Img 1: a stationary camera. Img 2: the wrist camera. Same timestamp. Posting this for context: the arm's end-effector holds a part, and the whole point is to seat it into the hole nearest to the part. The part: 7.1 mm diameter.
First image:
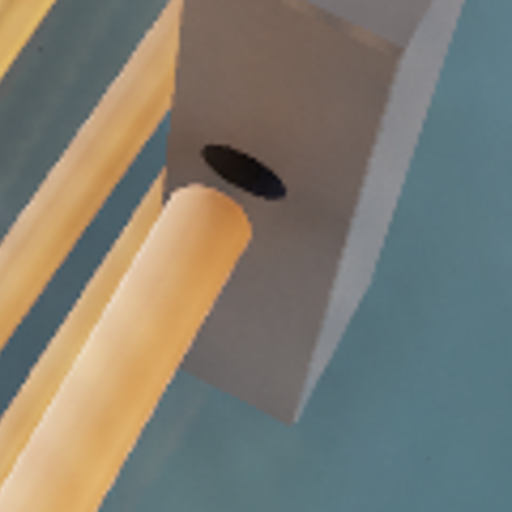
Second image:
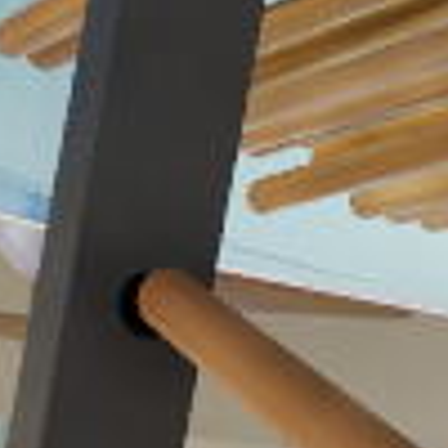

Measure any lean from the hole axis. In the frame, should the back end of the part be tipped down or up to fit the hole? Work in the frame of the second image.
up
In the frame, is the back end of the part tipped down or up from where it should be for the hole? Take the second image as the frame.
down
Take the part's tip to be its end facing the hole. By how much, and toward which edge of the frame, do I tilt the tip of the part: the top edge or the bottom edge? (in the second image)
12° toward the bottom edge
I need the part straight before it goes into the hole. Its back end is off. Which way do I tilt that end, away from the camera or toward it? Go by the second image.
Away from the camera.
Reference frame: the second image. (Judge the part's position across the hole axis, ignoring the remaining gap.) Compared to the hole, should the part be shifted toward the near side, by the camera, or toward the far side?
Toward the near side, 0.8 mm.
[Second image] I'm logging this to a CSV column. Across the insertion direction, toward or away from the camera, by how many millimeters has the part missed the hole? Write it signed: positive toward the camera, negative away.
-0.8
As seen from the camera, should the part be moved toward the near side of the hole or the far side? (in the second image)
near
